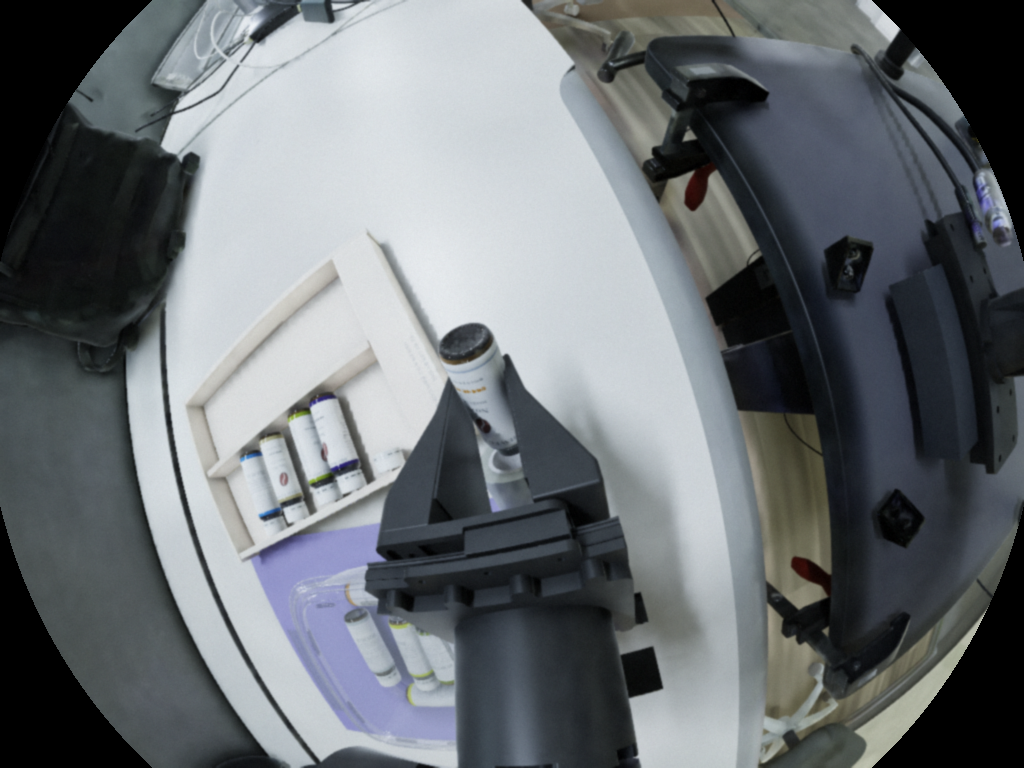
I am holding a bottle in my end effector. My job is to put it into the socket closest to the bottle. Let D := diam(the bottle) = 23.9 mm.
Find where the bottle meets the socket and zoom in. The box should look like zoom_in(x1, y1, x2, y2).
zoom_in(350, 240, 610, 500)
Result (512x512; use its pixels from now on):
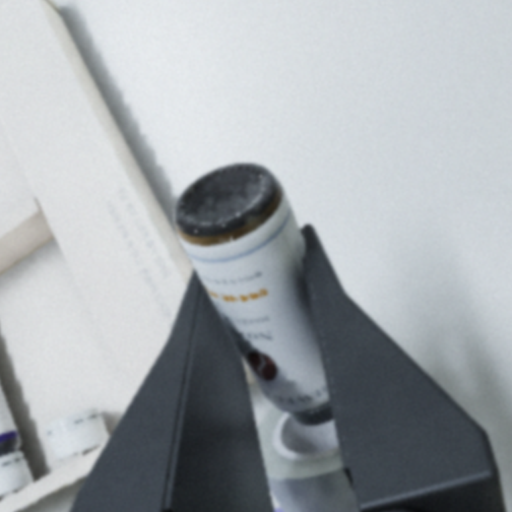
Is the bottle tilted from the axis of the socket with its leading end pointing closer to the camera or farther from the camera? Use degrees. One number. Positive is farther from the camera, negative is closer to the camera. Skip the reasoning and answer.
20.0
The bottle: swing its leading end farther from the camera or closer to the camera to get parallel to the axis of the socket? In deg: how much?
closer, 20.0 degrees
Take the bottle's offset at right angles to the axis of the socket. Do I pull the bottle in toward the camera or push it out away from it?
Push it out away from the camera, 5 mm.
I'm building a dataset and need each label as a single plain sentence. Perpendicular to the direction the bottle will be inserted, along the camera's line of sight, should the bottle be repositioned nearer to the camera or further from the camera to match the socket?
It should be repositioned further from the camera.
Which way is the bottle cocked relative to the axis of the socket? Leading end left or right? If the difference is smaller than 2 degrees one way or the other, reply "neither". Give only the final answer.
neither
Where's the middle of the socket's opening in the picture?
(328, 417)
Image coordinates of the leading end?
(317, 398)
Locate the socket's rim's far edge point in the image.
(316, 394)
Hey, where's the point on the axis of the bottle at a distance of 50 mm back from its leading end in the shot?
(255, 265)
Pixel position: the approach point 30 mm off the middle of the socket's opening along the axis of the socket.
(283, 330)
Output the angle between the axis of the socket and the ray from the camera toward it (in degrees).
57.7 degrees
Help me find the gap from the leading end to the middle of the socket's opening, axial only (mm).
10 mm
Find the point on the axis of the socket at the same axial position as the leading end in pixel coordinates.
(314, 390)
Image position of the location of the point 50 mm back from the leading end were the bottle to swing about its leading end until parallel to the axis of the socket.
(234, 236)
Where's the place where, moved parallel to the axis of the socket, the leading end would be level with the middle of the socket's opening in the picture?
(331, 426)
